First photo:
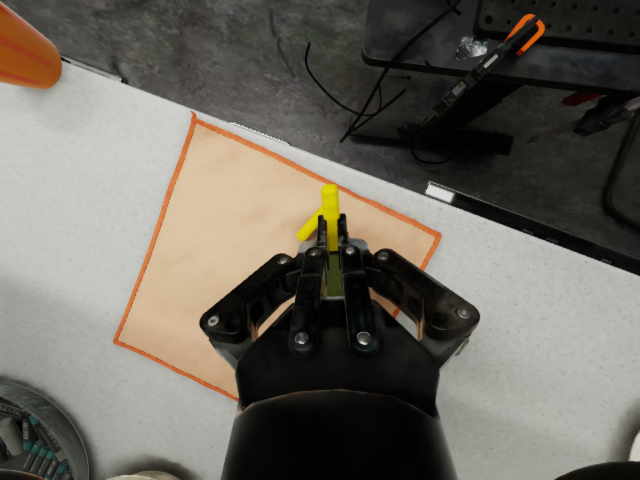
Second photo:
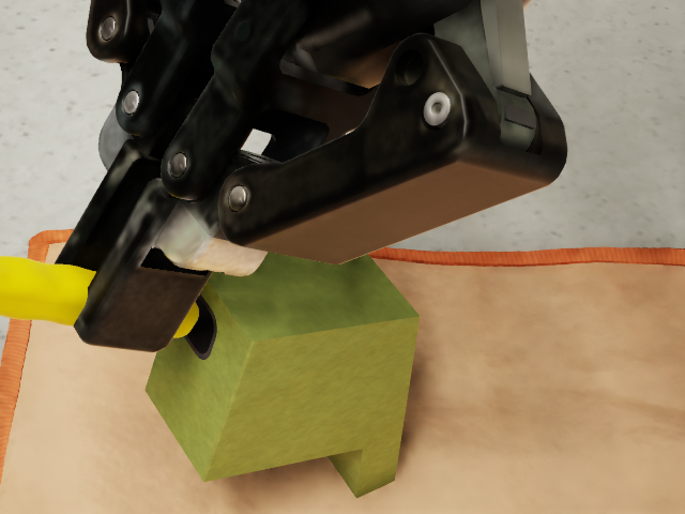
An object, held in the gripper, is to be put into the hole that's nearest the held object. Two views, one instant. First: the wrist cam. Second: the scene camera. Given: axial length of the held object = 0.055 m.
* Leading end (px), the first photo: (334, 248)
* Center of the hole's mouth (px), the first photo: (334, 250)
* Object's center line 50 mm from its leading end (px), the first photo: (329, 193)
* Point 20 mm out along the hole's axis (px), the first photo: (333, 227)
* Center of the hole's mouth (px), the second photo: (198, 324)
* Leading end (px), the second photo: (188, 312)
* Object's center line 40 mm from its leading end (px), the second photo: (33, 289)
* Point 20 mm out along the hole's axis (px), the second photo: (116, 335)
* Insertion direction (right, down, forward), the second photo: [0.81, -0.10, 0.58]
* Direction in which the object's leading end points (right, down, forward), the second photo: [0.69, 0.14, 0.71]
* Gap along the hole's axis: 3.7 mm
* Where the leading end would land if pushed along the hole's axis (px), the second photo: (203, 310)
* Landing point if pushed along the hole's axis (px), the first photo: (334, 253)
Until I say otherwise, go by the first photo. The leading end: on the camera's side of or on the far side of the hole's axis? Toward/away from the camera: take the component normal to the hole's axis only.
Camera's side
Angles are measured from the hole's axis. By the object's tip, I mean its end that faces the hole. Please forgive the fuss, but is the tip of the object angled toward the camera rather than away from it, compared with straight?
No
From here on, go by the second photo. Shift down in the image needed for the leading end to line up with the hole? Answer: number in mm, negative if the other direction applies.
2.9
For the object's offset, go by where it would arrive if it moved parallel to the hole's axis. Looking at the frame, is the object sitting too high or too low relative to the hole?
Too high
